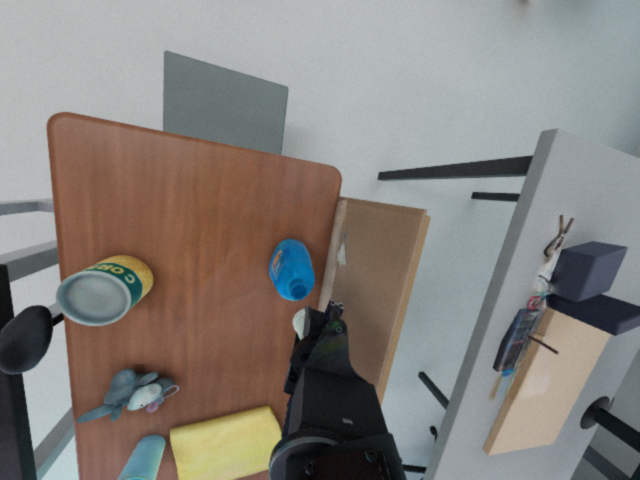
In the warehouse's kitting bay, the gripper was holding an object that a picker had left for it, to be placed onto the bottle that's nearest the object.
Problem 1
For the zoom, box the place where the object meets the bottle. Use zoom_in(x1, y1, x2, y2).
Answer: zoom_in(250, 260, 350, 360)
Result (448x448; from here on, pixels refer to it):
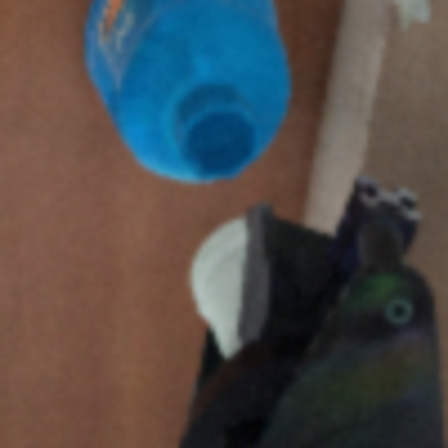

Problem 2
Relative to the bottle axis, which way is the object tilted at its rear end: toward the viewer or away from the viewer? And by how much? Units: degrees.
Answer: away, 4°

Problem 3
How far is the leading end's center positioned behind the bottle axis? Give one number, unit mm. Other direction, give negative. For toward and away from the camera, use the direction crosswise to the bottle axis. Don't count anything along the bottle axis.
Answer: 13.4

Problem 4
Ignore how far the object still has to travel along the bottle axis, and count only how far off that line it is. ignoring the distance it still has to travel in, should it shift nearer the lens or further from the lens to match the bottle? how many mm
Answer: nearer the lens, 13.4 mm

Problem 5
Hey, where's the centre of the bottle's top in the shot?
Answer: x=221, y=141

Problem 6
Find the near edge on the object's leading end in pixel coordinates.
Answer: x=233, y=217

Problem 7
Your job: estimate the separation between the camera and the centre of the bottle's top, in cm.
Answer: 24.2 cm

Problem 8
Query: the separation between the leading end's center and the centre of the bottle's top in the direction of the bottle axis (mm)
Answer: 30.5 mm

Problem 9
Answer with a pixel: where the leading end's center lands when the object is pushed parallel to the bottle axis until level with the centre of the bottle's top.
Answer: x=226, y=192
